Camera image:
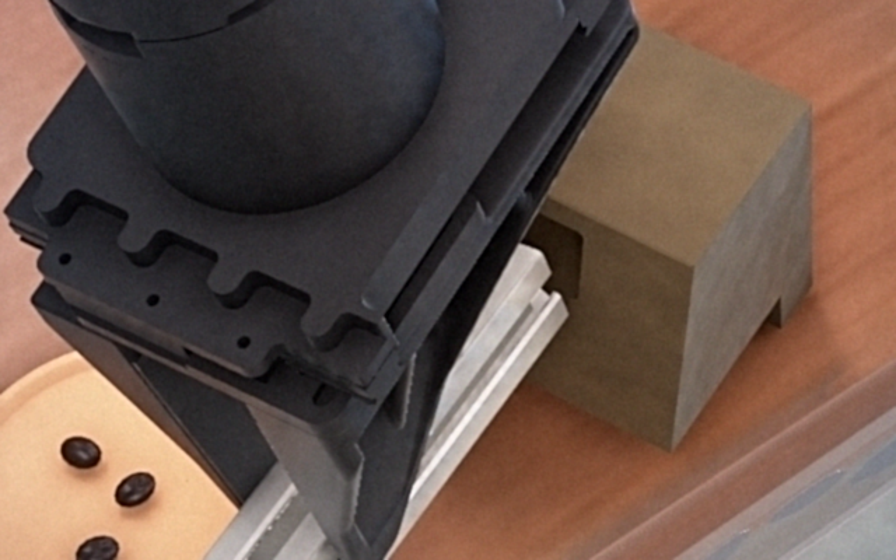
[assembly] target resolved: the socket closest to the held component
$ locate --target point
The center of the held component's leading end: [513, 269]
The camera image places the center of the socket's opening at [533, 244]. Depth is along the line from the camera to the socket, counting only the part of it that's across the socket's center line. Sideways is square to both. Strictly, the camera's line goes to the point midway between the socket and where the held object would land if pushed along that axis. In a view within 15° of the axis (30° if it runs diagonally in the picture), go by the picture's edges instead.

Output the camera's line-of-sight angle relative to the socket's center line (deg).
57°
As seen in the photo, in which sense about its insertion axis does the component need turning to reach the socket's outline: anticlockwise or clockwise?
clockwise
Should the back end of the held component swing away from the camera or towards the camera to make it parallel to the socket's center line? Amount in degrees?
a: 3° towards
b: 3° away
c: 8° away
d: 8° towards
d
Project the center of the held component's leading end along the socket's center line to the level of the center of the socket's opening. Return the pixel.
[532, 244]
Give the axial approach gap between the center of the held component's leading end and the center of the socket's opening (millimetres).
7.5 mm
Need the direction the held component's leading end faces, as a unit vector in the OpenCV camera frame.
[0.56, -0.73, 0.40]
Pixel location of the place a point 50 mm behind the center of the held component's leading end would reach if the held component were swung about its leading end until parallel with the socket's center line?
[381, 444]
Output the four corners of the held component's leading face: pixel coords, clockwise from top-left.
[457, 221], [541, 251], [569, 317], [486, 286]
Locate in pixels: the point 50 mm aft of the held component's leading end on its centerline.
[373, 456]
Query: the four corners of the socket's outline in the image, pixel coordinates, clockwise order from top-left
[487, 187], [584, 234], [578, 301], [484, 254]
